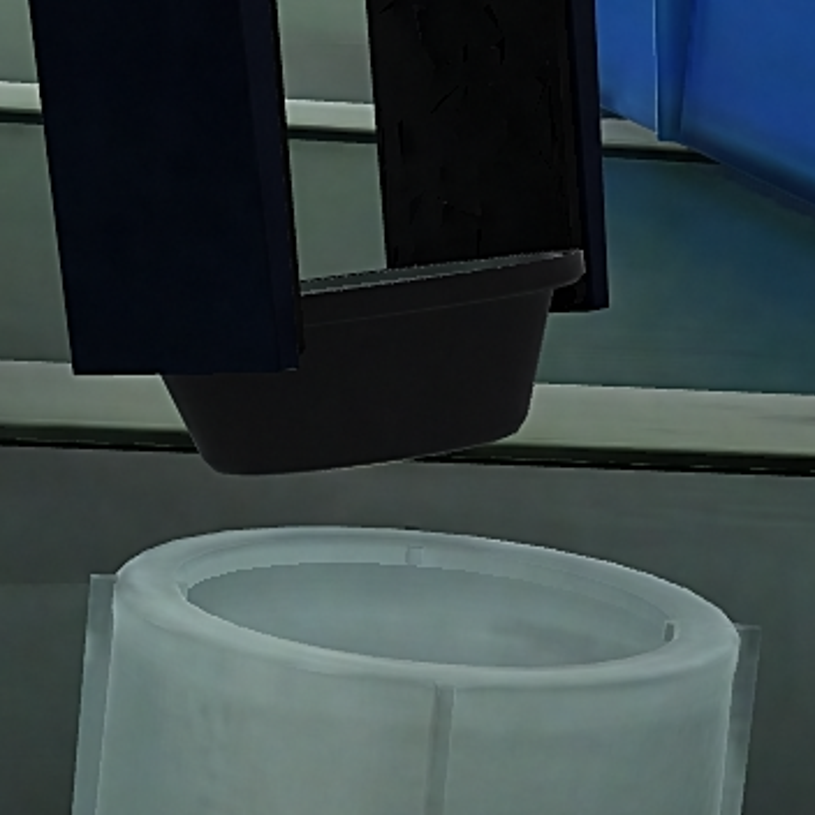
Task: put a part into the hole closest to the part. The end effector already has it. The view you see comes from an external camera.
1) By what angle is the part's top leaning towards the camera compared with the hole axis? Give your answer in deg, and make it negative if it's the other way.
-8

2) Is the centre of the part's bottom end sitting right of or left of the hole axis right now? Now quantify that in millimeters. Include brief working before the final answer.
Lower end at (368, 461), hole at (428, 599)
Gap along the axis ≈ 6.0 mm
Pushed straight in, it lands at (363, 516)
Its miss has a component of 72.1 px left
Scale that way ≈ 9.64 px/mm
Offset = 72.1 / 9.64 = 7.5 mm
=> left, 7.5 mm

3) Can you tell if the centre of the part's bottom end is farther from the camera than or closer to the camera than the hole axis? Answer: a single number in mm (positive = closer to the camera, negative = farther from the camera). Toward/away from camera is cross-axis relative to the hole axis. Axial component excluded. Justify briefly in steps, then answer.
Lower end at (368, 461), hole at (428, 599)
Gap along the axis ≈ 6.0 mm
Pushed straight in, it lands at (363, 516)
Its miss has a component of 76.5 px farther from the camera
Scale that way ≈ 2.17 px/mm
Offset = 76.5 / 2.17 = 35.3 mm
=> -35.3

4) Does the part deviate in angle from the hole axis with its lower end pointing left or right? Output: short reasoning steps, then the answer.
Lower end at (368, 461)
10 mm back along its center line: (356, 369)
If it were straight, that would be at (376, 370)
The difference has a component of 20.9 px left
At about 9.35 px/mm, that's 20.9 / 9.35 = 2.2 mm
Its top leans asin(2.2 / 10) = 13° that way, so its lower end points right
=> right

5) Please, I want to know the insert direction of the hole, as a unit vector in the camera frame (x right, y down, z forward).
[-0.10, 0.97, 0.22]

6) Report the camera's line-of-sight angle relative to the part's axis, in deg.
86°

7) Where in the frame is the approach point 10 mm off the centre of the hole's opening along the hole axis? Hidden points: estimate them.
(437, 502)
